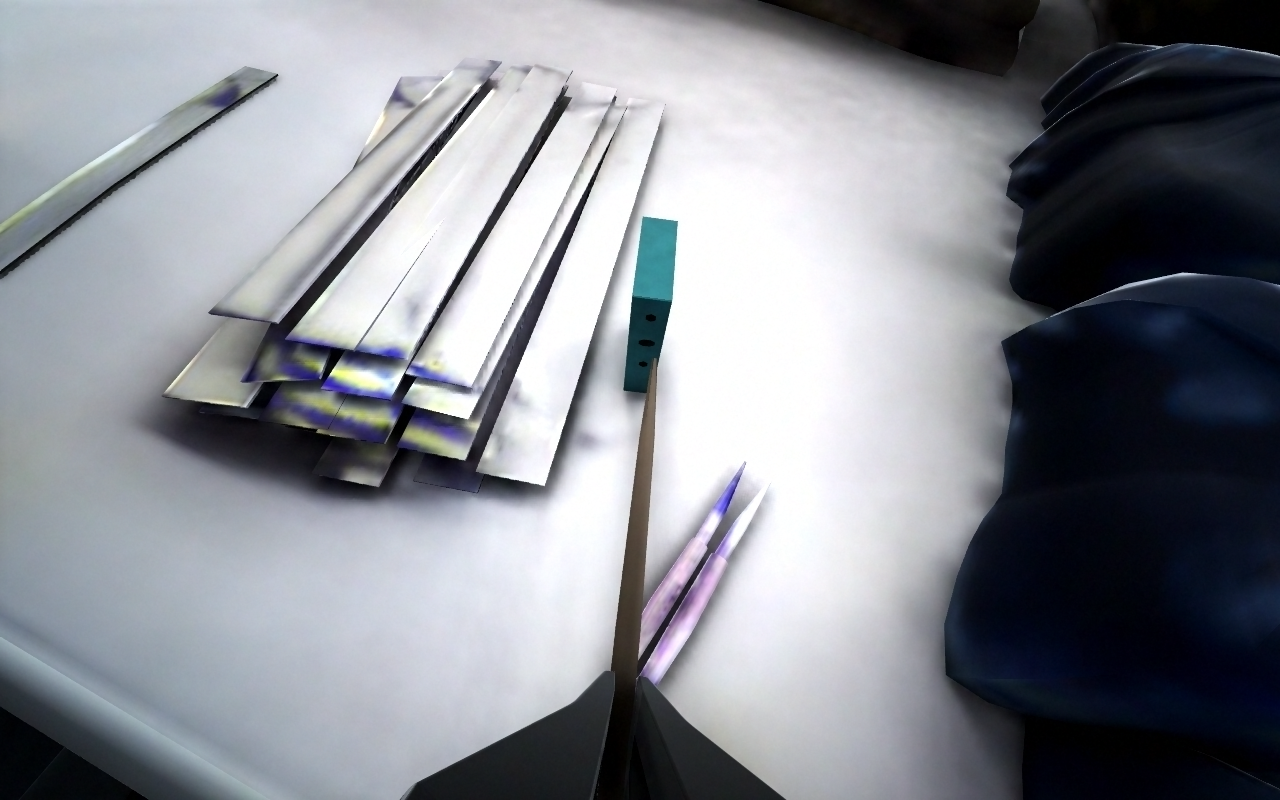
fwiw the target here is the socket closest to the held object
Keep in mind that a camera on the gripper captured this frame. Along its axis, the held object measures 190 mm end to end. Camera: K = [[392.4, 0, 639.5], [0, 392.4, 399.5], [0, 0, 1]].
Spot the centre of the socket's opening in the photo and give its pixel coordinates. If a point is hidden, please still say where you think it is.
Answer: [646, 343]
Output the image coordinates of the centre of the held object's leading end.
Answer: [654, 359]
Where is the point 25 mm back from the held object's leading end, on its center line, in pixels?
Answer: [649, 414]
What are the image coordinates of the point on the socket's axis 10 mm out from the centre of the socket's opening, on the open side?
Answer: [644, 362]
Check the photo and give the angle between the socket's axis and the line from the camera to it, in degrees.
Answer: 53.3°
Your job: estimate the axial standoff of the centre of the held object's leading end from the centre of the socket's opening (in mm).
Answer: 11 mm
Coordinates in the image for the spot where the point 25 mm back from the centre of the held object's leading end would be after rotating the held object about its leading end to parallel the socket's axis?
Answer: [649, 414]
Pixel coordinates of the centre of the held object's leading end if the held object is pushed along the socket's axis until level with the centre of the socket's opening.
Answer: [656, 338]
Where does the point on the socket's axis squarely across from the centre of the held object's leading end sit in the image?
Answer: [644, 363]
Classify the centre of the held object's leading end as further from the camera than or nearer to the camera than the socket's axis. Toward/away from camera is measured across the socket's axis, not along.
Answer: Nearer
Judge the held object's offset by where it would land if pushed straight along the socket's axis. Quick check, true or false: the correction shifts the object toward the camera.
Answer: False
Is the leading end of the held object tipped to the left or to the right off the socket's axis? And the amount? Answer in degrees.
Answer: Right, 0.5°
